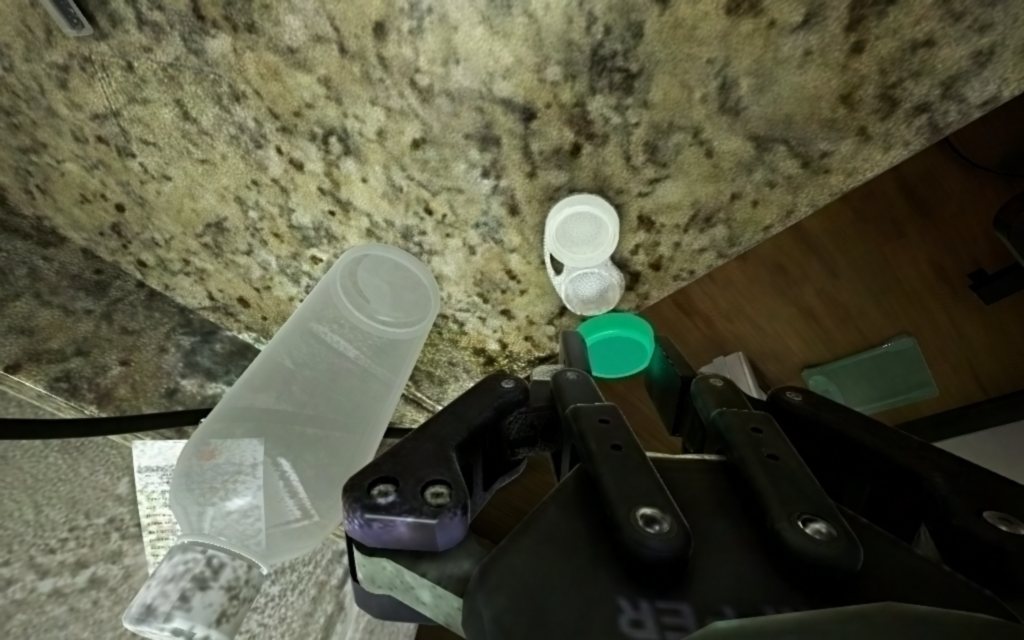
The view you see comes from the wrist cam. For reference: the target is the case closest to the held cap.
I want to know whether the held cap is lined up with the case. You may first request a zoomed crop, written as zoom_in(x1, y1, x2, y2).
zoom_in(540, 190, 730, 380)
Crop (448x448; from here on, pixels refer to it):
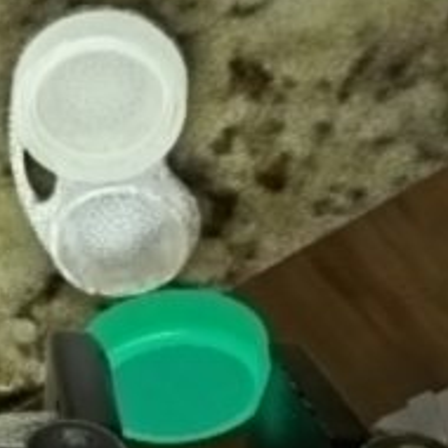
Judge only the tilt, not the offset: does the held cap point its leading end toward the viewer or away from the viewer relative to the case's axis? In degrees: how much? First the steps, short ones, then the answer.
Leading end at (170, 351)
10 mm back along its center line: (177, 400)
If it were straight, that would be at (172, 395)
The difference has a component of 5.5 px away from the viewer
At about 4.35 px/mm, that's 5.5 / 4.35 = 1.3 mm
Its tail end leans asin(1.3 / 10) = 7° that way, so its leading end points toward the viewer
Answer: Toward, 7°
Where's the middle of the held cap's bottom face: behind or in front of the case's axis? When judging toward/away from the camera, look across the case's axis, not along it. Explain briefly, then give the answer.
Leading end at (170, 351), case at (119, 245)
Gap along the axis ≈ 37.1 mm
Pushed straight on, it lands at (163, 218)
Its miss has a component of 24.9 px toward the viewer
Scale that way ≈ 4.07 px/mm
Offset = 24.9 / 4.07 = 6.1 mm
Answer: In front
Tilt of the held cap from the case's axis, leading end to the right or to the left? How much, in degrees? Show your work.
Leading end at (170, 351)
10 mm back along its center line: (177, 400)
If it were straight, that would be at (172, 395)
The difference has a component of 4.8 px to the right
At about 6.45 px/mm, that's 4.8 / 6.45 = 0.7 mm
Its tail end leans asin(0.7 / 10) = 4° that way, so its leading end points to the left
Answer: Left, 4°
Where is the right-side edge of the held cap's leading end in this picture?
(267, 345)
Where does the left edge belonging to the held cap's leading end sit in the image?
(75, 357)
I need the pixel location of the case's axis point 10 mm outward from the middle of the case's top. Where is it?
(119, 277)
